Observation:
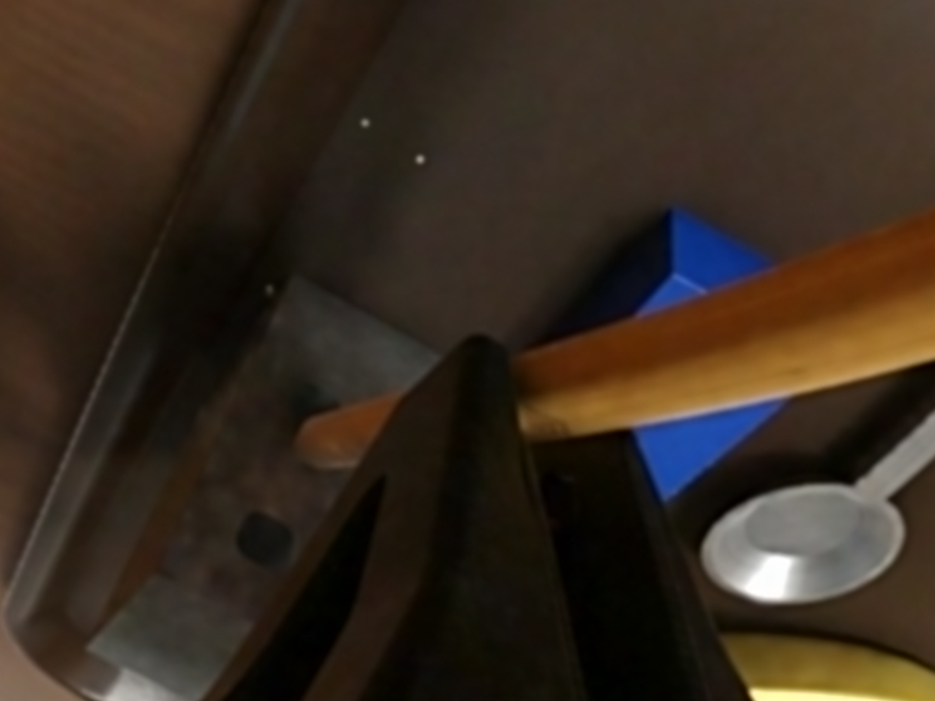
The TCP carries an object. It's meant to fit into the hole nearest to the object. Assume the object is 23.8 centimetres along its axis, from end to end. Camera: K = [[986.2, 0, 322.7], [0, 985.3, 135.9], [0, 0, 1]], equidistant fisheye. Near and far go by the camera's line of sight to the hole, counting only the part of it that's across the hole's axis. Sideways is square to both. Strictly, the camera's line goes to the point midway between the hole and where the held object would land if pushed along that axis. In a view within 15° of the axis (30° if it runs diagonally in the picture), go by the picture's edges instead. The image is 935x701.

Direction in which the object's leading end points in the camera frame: [-0.29, 0.35, 0.89]
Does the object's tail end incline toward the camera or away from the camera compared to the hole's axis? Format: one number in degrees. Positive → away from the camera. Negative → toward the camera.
-25.3
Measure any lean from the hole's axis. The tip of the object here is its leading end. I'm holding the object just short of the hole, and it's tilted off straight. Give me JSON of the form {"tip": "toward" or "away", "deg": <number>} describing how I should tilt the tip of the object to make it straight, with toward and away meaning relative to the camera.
{"tip": "toward", "deg": 25.3}
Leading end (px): (317,443)
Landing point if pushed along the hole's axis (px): (310,450)
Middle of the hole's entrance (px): (315,407)
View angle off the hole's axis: 40.5°
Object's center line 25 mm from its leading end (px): (375,432)
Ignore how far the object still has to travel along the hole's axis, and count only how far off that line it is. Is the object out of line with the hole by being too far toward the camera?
Yes
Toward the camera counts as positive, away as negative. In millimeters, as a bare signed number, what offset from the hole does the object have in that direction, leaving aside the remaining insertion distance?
7.0
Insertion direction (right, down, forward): [-0.43, 0.68, 0.60]
